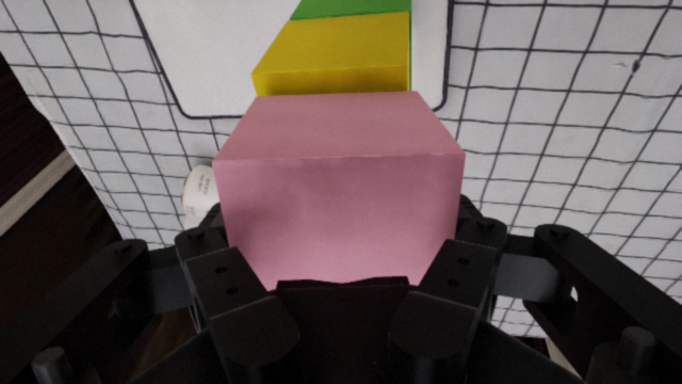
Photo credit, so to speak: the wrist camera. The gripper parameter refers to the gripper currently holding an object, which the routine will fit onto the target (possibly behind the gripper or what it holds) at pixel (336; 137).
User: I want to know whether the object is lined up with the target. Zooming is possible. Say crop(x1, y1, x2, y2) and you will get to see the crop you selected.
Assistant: crop(150, 4, 530, 384)
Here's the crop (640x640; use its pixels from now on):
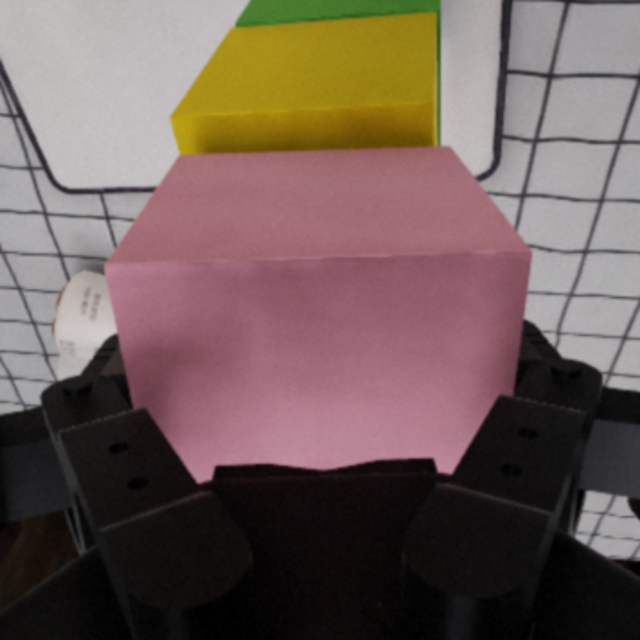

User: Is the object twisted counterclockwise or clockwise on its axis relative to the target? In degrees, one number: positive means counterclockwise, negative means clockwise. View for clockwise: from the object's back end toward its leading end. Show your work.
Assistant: Across its leading end, its midline runs from (194, 279) to (443, 270)
Matched to the target, that would run from (196, 287) to (443, 262)
So it's rolled about 4° clockwise
Final answer: -4

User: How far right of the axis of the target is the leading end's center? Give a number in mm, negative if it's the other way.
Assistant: +4.9

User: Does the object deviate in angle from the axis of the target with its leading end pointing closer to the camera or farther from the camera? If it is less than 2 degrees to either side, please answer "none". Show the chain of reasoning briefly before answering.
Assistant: If it were straight, the object would be seen about 40° from end-on
It's seen about 25° from end-on
Its back end leans 40 - 25 = 15° closer to the camera, so its leading end points farther from the camera
Final answer: Farther

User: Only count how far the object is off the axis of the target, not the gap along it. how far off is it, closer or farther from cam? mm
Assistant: farther, 4.7 mm

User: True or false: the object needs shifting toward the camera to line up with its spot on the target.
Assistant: True

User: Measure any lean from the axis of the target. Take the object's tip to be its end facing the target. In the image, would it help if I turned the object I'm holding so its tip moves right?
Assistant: Yes

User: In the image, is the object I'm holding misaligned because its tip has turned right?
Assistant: No
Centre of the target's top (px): (313, 224)
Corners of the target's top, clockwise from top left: (166, 115), (436, 101), (436, 315), (224, 314)
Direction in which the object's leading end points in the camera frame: [-0.02, -0.47, 0.88]
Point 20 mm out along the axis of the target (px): (302, 266)
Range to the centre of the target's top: 19.2 cm
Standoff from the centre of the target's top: 16.0 mm
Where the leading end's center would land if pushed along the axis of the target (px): (326, 241)
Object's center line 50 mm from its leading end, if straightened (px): (287, 413)
